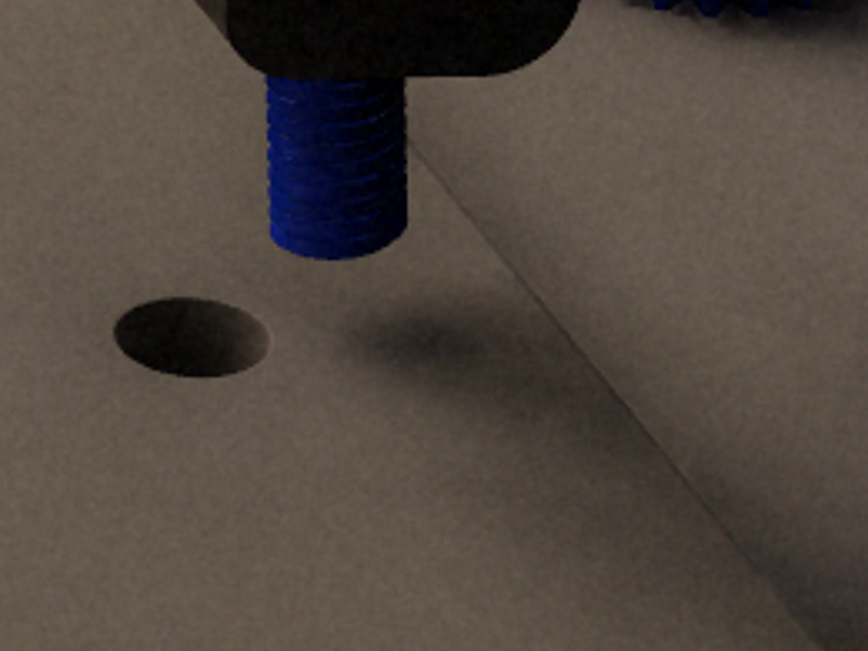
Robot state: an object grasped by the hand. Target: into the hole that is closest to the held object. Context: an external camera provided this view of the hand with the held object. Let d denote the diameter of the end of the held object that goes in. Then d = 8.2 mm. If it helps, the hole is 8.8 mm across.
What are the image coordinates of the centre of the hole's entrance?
[193, 335]

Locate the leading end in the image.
[338, 226]

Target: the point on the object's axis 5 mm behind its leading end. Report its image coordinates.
[336, 152]

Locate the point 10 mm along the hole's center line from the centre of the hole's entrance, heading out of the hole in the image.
[204, 187]

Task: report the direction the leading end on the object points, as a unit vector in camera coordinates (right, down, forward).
[0.01, 0.87, 0.48]

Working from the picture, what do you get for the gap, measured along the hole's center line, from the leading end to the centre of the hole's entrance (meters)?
0.006 m

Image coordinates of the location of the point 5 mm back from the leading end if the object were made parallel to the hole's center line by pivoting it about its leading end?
[345, 152]

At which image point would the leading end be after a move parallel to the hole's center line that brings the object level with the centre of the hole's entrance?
[330, 316]

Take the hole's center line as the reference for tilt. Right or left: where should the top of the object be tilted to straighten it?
right

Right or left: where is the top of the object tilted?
left

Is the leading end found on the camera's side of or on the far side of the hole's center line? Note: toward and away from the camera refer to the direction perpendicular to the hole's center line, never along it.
Far side

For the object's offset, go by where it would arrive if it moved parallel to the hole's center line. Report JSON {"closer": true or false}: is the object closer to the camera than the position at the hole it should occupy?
{"closer": false}

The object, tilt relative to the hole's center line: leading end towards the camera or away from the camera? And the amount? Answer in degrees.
Away, 1°
